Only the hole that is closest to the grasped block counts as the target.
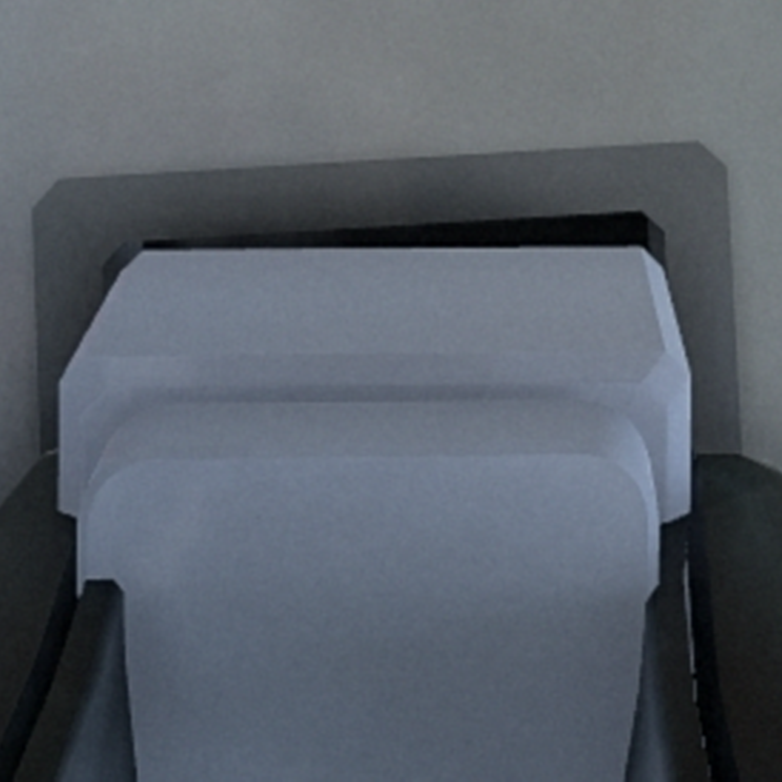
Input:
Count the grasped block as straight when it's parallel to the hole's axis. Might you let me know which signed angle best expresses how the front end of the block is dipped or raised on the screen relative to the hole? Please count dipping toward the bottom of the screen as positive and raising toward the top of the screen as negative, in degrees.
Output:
-5°
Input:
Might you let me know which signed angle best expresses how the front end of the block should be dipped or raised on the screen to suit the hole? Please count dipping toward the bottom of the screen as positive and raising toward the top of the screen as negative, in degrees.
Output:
+5°
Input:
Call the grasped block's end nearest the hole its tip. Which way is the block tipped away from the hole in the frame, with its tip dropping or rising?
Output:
rising
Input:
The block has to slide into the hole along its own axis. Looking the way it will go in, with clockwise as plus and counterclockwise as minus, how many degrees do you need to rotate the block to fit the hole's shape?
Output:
-3°
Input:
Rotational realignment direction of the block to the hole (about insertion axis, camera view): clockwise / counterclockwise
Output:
counterclockwise
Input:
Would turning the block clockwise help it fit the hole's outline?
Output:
No.
